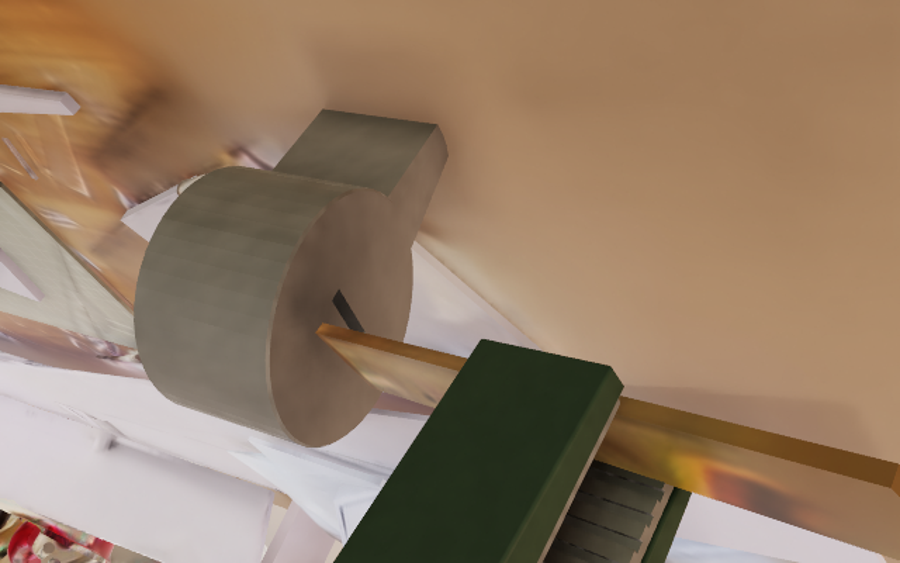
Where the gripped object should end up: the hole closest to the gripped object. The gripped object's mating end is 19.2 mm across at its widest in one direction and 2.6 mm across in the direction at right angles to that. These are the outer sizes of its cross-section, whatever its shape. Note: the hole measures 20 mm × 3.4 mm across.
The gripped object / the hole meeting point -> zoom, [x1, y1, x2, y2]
[160, 163, 560, 563]
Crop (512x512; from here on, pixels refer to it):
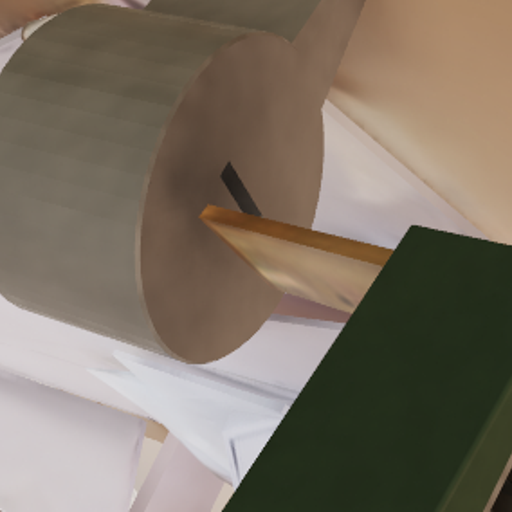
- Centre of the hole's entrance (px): [243, 199]
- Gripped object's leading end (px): [238, 246]
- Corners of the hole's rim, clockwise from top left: [228, 160], [265, 221], [257, 236], [219, 176]
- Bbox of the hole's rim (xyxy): [219, 160, 265, 236]
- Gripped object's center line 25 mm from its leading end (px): [352, 279]
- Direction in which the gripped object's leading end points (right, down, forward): [-0.72, -0.12, 0.69]
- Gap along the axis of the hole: 13 mm
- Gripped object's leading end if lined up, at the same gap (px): [306, 215]
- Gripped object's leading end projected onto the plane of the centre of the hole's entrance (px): [171, 228]
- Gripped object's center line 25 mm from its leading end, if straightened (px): [383, 285]
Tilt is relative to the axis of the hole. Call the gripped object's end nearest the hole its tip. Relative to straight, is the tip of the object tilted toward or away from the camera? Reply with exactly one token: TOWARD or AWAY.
AWAY
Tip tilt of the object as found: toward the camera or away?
As found, the tip is tilted 19° away from the camera.
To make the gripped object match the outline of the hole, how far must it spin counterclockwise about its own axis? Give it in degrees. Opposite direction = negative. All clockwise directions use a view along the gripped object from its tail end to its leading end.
1
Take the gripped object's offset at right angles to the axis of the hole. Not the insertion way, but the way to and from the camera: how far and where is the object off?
20 mm too close to the camera
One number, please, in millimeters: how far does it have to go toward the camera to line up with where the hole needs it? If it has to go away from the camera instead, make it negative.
-20 mm
